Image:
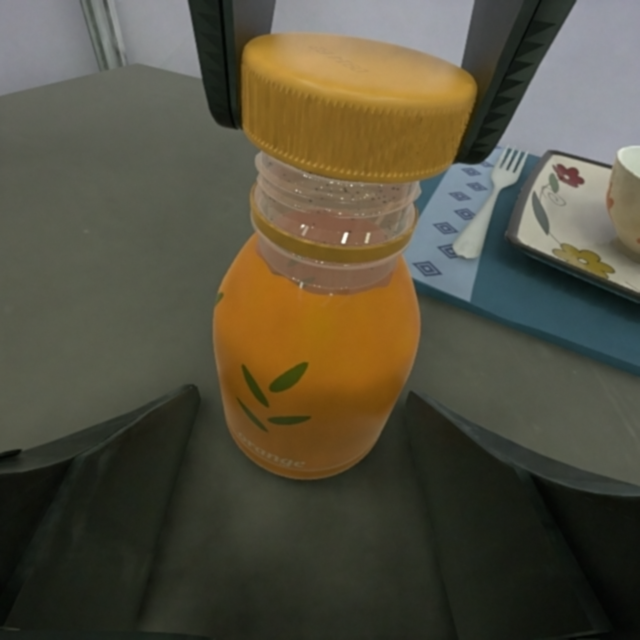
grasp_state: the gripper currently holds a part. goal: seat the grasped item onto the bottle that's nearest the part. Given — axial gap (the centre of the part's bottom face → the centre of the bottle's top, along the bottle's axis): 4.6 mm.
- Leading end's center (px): (349, 133)
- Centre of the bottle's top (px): (343, 147)
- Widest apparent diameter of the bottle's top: 165 px
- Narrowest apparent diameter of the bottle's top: 63 px
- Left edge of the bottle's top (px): (262, 134)
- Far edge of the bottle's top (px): (347, 120)
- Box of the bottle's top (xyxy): [261, 118, 423, 185]
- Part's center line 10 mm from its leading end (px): (360, 71)
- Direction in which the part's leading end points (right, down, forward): [-0.12, 0.68, 0.73]
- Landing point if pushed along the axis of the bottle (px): (346, 157)
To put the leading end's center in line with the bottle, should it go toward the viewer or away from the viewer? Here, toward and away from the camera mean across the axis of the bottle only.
Away
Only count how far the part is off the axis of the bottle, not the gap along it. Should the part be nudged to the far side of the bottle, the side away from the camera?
Yes
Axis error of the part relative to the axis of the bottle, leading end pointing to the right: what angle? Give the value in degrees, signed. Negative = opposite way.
-1
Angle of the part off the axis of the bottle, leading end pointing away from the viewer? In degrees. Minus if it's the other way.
+1
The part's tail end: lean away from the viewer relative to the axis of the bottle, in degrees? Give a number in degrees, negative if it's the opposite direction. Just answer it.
-1
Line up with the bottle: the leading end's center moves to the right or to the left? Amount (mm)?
0.9 mm left
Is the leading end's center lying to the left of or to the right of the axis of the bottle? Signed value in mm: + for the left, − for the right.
-0.9
